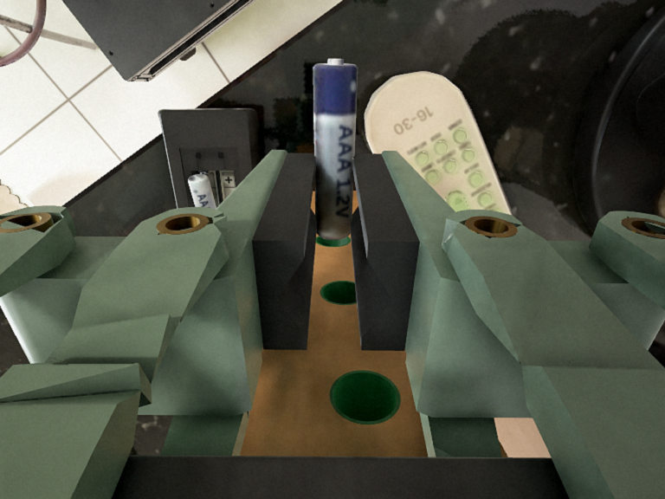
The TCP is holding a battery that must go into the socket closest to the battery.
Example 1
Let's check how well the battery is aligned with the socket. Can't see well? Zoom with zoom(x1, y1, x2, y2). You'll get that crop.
zoom(220, 90, 490, 360)
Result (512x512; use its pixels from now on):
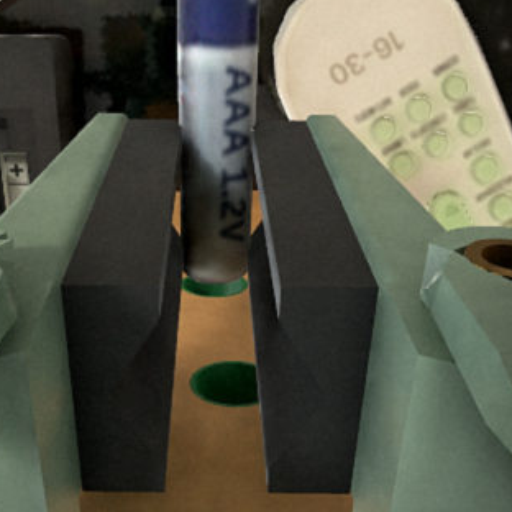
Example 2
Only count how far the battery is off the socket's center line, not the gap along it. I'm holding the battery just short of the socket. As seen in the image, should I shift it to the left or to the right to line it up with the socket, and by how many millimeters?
To the right, 3.3 mm
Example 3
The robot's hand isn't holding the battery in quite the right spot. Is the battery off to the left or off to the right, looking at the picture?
It's off to the left.
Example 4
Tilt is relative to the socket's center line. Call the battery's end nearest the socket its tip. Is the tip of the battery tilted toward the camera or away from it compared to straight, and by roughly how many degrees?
Away from the camera, 5°
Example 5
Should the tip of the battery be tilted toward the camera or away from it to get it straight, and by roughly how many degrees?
Toward the camera, 5°
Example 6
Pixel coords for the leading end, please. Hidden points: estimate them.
[215, 271]
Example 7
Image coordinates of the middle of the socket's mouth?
[234, 382]
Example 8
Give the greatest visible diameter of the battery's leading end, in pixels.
68
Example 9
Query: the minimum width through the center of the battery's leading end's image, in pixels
31
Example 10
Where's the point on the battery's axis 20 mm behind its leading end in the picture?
[217, 141]
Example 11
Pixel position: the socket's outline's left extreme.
[193, 381]
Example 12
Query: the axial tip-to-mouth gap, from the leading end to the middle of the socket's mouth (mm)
19.1
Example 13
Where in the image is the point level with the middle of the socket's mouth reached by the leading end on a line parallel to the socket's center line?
[214, 381]
